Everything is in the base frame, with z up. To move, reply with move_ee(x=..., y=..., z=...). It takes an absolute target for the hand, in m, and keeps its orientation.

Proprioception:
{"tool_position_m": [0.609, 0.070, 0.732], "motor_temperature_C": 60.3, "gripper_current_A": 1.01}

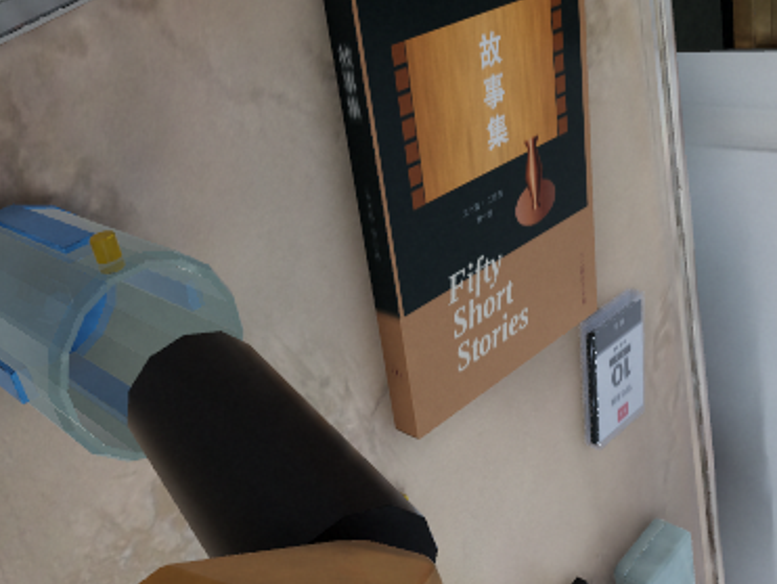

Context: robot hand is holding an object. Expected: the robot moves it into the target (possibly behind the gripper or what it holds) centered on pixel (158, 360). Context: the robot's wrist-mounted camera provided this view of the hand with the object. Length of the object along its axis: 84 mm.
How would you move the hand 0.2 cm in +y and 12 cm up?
move_ee(x=0.609, y=0.072, z=0.852)
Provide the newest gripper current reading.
1.01 A
